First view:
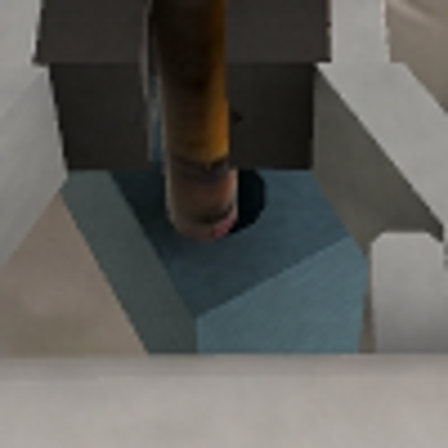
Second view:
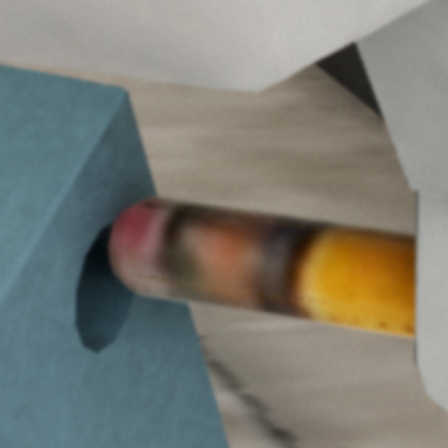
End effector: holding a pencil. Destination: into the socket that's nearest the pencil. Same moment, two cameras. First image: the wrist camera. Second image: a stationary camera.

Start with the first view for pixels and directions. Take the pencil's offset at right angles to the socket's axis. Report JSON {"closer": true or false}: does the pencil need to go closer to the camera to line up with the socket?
{"closer": false}

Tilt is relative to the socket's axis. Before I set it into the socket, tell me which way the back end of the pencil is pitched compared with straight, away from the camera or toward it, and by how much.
Toward the camera by 3.5°

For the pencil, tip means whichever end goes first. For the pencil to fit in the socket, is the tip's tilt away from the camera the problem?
Yes

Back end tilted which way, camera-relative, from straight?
Toward the camera.

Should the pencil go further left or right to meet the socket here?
right
